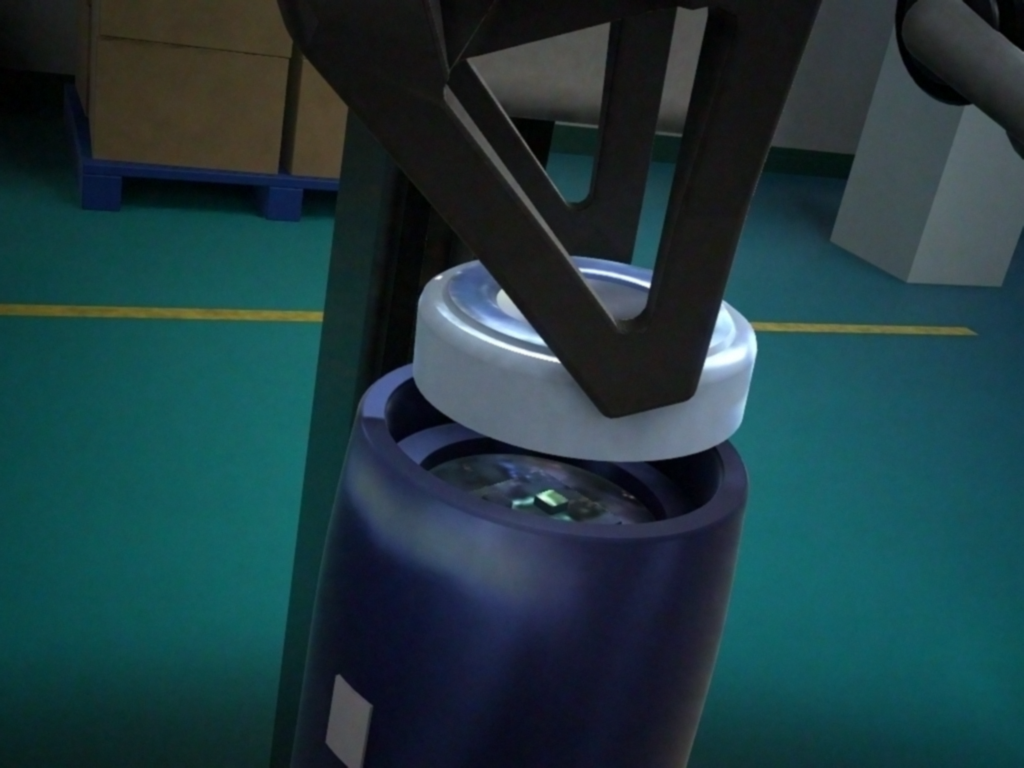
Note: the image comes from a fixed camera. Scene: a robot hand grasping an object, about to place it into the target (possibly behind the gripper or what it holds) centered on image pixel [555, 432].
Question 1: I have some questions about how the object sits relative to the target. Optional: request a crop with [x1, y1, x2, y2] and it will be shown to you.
[340, 130, 930, 720]
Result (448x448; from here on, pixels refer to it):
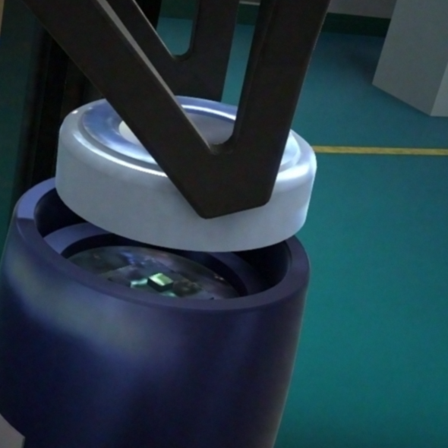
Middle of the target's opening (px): [163, 230]
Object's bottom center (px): [180, 191]
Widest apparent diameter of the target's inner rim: 259 px
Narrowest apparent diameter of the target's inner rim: 112 px
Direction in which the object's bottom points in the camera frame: [-0.11, 0.91, 0.41]
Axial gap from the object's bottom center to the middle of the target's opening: 9.5 mm
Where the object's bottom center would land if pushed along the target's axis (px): [173, 226]
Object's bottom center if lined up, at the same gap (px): [171, 194]
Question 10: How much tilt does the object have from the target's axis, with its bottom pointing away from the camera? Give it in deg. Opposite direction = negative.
1
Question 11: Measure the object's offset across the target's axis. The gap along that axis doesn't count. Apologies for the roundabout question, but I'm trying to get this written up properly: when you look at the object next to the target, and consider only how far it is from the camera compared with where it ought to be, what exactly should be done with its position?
Move it closer to the camera
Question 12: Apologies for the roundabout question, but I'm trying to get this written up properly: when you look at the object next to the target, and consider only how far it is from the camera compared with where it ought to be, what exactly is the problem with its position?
It's too far from the camera
